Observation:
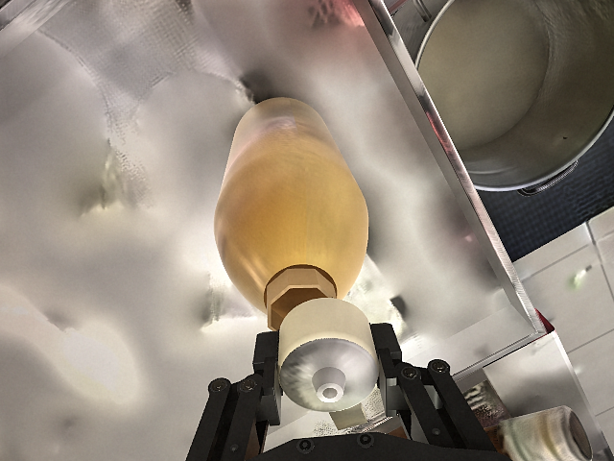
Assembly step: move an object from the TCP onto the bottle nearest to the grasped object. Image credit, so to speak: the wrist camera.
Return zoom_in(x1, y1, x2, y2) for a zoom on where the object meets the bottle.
zoom_in(230, 260, 400, 430)
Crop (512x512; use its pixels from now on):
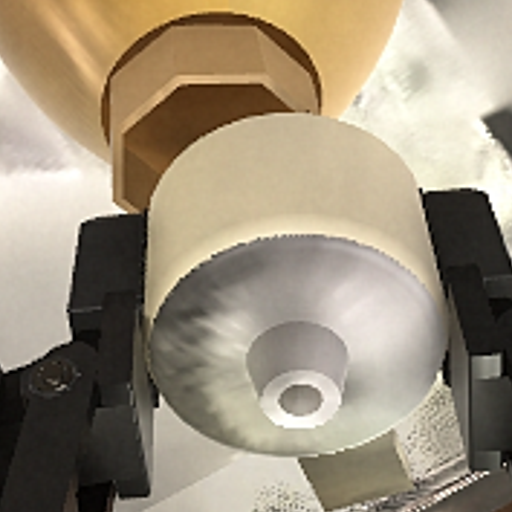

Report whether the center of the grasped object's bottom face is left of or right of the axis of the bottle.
right

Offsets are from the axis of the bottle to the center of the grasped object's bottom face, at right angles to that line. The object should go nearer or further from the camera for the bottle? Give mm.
Nearer, 4 mm.

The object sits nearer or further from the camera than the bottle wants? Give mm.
Further, 4 mm.

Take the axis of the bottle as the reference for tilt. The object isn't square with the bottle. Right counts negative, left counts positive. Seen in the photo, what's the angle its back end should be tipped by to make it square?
-5°
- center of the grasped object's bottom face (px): (285, 222)
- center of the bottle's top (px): (218, 163)
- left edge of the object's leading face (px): (149, 240)
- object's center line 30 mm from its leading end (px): (299, 393)
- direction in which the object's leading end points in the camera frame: [-0.01, -0.43, 0.90]
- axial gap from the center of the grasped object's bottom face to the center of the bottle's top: 11 mm
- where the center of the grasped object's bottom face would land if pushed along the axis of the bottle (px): (275, 174)
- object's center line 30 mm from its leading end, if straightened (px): (321, 393)
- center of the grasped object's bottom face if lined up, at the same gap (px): (225, 211)
